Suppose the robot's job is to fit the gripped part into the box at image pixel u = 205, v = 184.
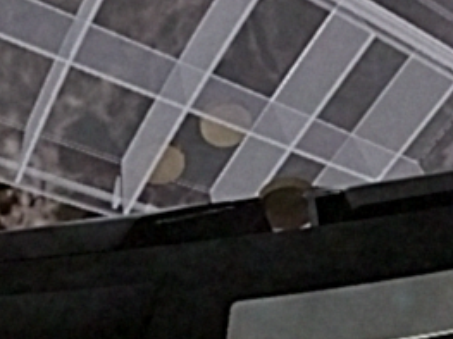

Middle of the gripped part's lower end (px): (286, 193)
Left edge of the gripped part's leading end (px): (257, 198)
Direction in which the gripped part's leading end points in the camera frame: [-0.14, -0.63, 0.77]
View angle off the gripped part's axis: 43.6 degrees
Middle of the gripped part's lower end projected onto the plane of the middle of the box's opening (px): (273, 156)
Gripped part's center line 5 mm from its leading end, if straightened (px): (292, 210)
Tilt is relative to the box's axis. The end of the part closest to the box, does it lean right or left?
It leans right.
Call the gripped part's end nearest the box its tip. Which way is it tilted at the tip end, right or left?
right
